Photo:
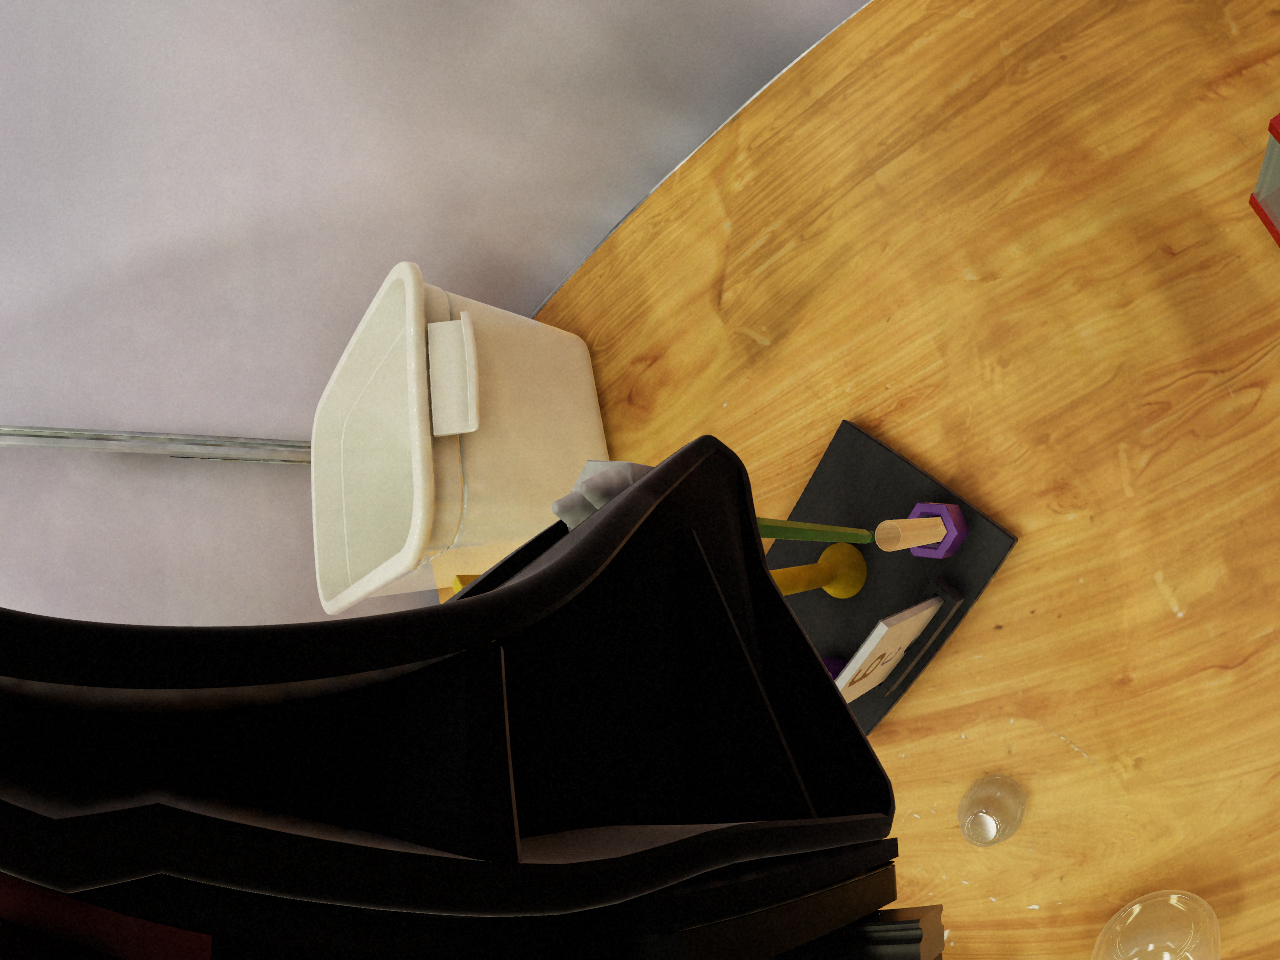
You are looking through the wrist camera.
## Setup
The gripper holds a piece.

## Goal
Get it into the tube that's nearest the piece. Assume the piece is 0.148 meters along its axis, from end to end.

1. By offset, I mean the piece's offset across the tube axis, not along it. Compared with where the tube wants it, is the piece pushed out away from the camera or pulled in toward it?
Pushed out

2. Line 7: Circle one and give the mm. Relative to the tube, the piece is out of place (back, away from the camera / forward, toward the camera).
Back, away from the camera, 1.6 mm

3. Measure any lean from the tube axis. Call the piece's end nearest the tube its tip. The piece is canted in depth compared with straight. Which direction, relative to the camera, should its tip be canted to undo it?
Toward the camera

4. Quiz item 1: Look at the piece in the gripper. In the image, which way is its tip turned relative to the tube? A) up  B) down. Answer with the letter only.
B
